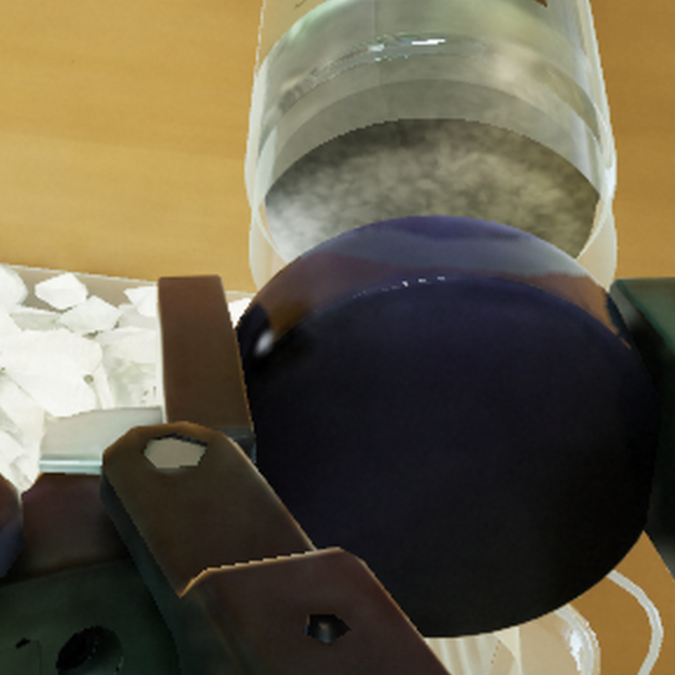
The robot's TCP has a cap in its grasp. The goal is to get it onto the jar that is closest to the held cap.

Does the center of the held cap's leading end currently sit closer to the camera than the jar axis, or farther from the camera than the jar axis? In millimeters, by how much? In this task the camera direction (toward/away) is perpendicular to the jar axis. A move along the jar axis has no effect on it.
Farther, 10.1 mm
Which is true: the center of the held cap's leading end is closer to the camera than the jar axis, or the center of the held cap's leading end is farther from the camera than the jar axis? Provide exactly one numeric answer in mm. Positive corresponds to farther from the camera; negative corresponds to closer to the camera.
+10.1
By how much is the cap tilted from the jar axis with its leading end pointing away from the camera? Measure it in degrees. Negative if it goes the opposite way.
+14
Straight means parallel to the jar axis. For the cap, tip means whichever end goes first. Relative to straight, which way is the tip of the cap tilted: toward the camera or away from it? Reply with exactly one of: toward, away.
away
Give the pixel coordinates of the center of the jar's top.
x=427, y=209
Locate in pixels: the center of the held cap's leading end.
x=424, y=397
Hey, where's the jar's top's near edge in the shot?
x=424, y=78
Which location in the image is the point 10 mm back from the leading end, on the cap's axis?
x=436, y=452
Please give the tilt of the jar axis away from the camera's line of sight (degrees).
41°
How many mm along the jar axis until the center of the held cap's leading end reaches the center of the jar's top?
19.2 mm
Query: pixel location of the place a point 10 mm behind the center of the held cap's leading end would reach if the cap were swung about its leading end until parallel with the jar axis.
x=426, y=470
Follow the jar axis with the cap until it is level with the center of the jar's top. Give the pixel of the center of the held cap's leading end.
x=421, y=274
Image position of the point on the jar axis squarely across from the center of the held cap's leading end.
x=430, y=330
